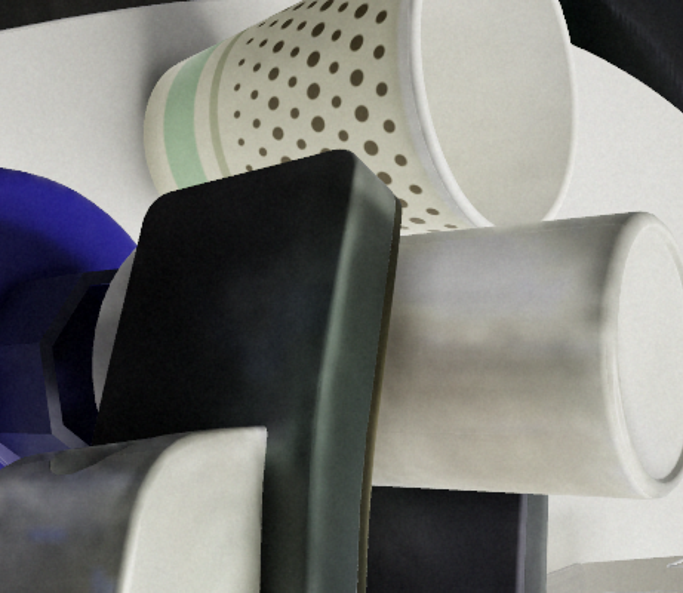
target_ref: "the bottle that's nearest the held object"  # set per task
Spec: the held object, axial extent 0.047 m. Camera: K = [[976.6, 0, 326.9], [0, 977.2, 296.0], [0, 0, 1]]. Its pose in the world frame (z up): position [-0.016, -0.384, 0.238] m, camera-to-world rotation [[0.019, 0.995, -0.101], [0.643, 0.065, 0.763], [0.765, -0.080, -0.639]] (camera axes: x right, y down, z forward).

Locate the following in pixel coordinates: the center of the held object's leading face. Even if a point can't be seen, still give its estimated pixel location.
x=199, y=365
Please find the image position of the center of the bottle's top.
x=132, y=370
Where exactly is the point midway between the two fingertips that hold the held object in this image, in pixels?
x=372, y=279
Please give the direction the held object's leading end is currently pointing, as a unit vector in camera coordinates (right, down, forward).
[-0.81, 0.06, 0.59]
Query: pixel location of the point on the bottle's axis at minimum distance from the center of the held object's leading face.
x=184, y=367
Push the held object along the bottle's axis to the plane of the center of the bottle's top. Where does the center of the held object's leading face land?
x=147, y=367
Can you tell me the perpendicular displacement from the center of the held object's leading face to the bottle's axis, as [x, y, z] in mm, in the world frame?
[0.3, -2.0, 0.0]
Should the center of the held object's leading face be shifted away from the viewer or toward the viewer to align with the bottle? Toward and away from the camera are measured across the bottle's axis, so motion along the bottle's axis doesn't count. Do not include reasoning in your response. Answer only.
Toward
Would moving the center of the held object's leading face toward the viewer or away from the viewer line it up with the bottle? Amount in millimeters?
Toward, 2.0 mm
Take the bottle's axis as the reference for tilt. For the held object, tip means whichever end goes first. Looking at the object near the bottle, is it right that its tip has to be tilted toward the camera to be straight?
No
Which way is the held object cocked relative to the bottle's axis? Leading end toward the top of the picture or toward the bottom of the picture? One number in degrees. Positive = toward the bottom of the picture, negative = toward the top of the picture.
-1
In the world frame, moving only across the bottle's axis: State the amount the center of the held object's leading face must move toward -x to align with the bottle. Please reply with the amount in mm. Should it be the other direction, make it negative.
-0.3
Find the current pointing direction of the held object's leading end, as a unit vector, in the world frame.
[-0.01, -0.07, -1.00]
